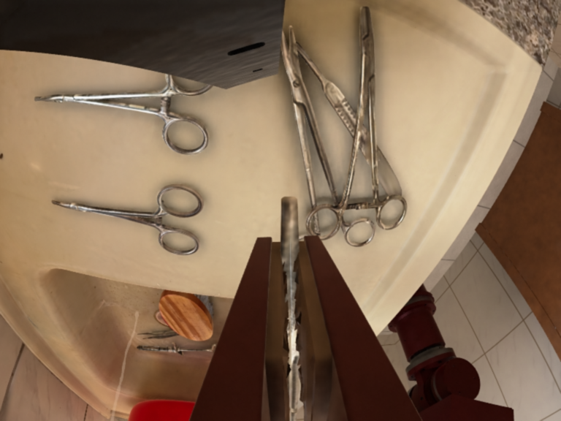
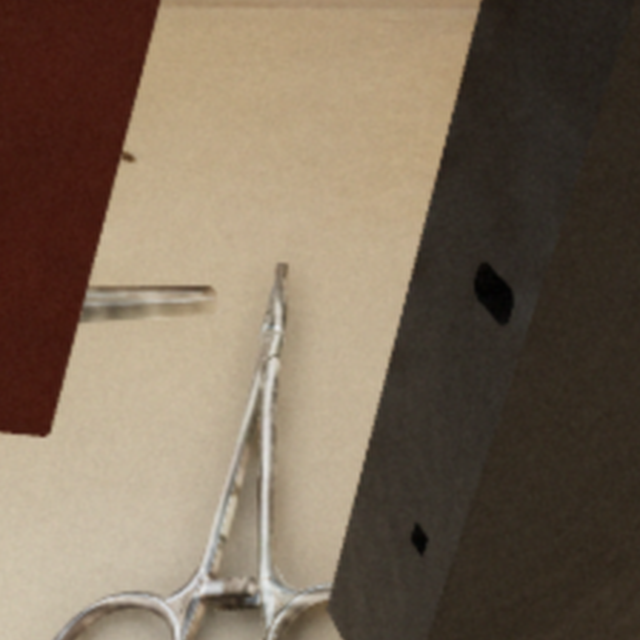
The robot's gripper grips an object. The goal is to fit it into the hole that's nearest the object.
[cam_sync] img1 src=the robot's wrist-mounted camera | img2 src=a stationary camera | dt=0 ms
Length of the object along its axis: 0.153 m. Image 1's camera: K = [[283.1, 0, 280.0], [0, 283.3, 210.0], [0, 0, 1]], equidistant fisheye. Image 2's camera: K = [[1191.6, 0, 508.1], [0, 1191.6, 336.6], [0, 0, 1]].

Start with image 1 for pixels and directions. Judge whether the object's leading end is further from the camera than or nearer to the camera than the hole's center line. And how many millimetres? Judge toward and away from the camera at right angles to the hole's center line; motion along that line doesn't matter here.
Nearer, 2.2 mm
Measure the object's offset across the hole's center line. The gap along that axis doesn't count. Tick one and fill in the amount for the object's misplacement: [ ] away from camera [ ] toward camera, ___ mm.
Toward camera, 2.2 mm
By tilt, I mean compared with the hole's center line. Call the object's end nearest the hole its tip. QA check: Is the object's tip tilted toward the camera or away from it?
The tip is tilted 7° toward the camera.
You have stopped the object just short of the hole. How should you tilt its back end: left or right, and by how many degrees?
Right, 13°
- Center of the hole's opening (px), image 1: (246, 48)
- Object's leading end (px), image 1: (289, 197)
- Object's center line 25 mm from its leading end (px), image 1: (290, 294)
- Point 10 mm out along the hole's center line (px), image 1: (261, 99)
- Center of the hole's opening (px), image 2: (493, 293)
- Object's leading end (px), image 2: (217, 300)
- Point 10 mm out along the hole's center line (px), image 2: (405, 302)
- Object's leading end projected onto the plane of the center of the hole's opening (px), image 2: (499, 275)
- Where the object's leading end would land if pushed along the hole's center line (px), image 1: (245, 46)
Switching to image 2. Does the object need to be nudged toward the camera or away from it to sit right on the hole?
Away from it
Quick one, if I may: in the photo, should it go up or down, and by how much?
Down, 1.7 mm
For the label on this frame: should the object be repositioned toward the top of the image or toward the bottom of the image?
Bottom
